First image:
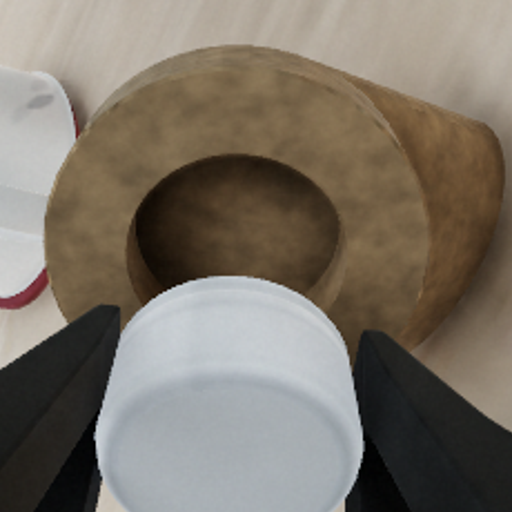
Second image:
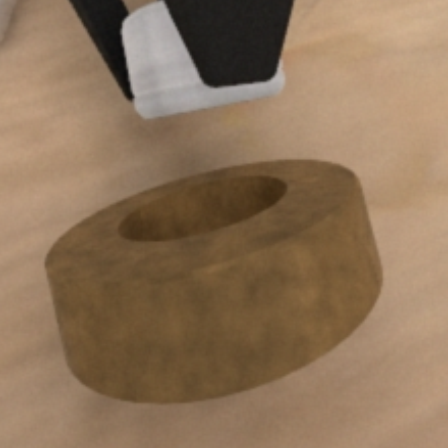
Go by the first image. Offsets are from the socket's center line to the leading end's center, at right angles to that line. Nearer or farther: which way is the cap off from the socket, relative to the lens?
Farther

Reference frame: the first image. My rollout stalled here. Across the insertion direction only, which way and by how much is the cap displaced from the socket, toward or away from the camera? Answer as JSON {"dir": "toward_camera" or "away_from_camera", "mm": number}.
{"dir": "away_from_camera", "mm": 8}

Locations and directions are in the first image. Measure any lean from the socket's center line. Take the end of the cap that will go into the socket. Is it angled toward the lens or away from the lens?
Toward the lens
